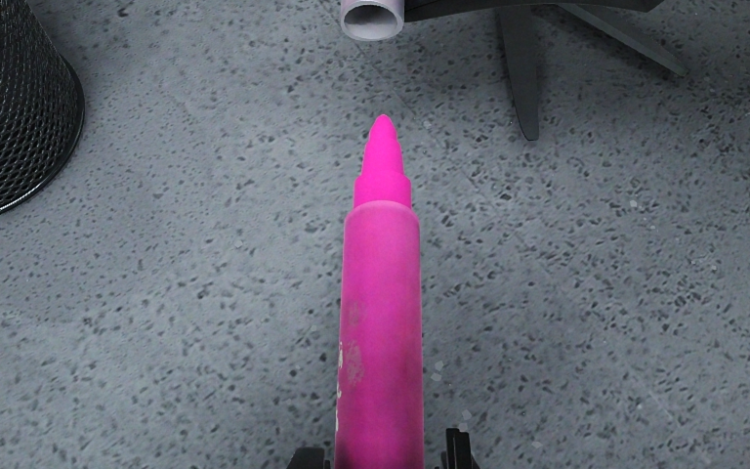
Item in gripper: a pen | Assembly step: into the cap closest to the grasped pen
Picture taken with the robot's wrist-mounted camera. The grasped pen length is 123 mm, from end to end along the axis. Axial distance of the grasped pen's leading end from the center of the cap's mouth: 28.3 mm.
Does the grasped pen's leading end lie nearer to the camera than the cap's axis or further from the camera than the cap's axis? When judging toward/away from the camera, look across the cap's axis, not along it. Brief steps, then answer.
Leading end at [383, 116], cap at [370, 22]
Gap along the axis ≈ 28.3 mm
Pushed straight in, it lands at [387, 8]
Its miss has a component of 14.5 px nearer to the camera
Scale that way ≈ 2.82 px/mm
Offset = 14.5 / 2.82 = 5.1 mm
So: Nearer
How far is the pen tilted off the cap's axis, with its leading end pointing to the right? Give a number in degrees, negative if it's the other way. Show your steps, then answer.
Leading end at [383, 116]
50 mm back along its center line: [380, 339]
If it were straight, that would be at [374, 346]
The difference has a component of 5.5 px to the right
At about 5.4 px/mm, that's 5.5 / 5.4 = 1.0 mm
Its back end leans asin(1.0 / 50) = 1° that way, so its leading end points to the left
So: -1
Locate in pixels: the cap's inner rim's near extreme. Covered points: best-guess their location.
[371, 4]
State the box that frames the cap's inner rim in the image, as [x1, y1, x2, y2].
[344, 4, 397, 38]
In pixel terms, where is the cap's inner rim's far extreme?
[370, 39]
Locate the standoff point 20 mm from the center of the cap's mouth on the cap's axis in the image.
[367, 95]
